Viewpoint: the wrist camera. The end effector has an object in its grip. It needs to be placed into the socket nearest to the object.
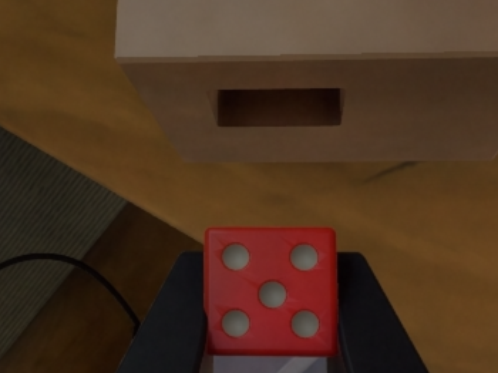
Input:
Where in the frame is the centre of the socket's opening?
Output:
(277, 109)
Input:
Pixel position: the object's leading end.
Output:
(270, 233)
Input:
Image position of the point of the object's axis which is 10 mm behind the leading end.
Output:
(270, 316)
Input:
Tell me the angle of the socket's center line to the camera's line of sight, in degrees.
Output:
73°
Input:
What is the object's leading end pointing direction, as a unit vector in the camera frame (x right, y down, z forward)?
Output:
[0.01, -0.98, 0.22]
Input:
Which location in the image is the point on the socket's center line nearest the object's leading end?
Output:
(276, 246)
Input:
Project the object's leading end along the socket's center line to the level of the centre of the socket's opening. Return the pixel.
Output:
(272, 84)
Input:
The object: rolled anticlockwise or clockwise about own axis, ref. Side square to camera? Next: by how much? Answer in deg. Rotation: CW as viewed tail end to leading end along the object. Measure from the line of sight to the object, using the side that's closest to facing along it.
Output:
anticlockwise, 3°
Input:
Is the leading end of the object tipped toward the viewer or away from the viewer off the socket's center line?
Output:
toward
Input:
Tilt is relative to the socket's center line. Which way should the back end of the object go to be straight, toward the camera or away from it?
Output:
Toward the camera, by 2°.
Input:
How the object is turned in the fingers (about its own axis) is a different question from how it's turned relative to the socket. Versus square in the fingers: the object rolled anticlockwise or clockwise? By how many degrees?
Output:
anticlockwise, 4°
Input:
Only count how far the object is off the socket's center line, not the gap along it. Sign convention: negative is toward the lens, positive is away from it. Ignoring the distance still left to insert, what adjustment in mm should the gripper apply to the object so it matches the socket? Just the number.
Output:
10
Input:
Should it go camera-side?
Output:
No.
